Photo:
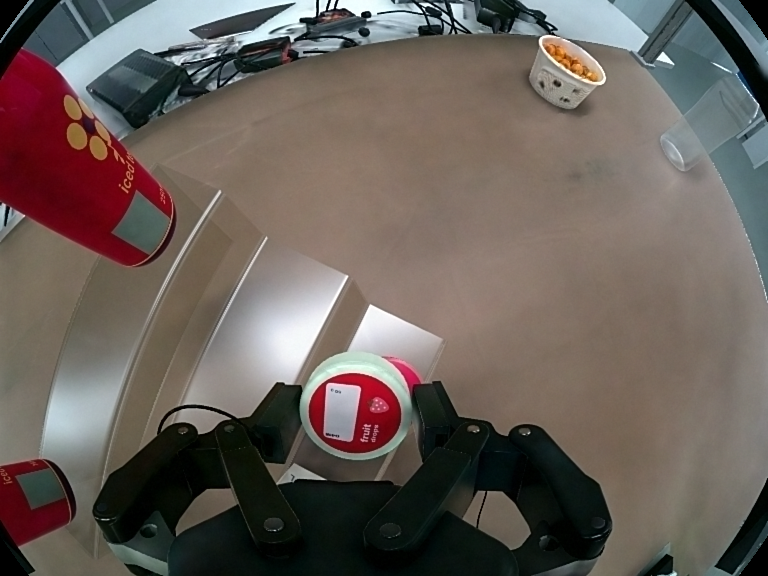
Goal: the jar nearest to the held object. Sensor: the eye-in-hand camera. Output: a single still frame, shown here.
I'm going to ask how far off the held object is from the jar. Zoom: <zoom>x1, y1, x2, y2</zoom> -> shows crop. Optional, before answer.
<zoom>230, 250, 490, 510</zoom>
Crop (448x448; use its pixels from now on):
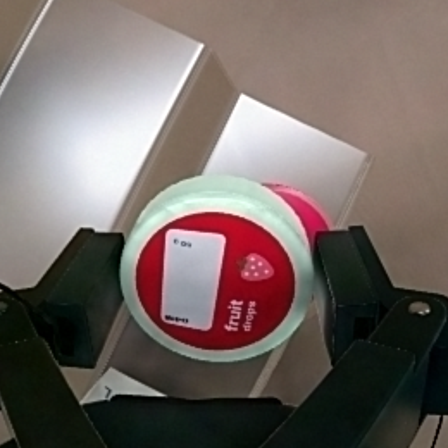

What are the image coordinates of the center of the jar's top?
(271, 260)

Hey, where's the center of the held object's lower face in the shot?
(219, 259)

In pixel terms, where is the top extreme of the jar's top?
(271, 188)

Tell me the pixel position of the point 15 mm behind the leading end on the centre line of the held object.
(216, 281)

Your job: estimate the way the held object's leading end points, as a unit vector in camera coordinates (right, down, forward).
[-0.02, -0.09, 1.00]

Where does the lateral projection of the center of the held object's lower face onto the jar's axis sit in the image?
(273, 265)

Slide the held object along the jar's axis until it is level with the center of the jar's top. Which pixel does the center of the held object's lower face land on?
(220, 255)

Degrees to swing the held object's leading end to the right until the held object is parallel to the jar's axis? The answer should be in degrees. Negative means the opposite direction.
-1

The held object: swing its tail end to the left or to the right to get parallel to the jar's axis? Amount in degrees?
right, 1 deg

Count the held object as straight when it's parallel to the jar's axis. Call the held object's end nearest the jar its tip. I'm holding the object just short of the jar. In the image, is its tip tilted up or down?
Up

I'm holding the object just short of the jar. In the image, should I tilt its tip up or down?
Down

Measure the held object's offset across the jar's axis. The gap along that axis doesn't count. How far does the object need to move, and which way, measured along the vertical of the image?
1.8 mm toward the bottom

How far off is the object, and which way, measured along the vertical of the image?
1.8 mm toward the top

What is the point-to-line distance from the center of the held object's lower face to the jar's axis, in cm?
1.66 cm
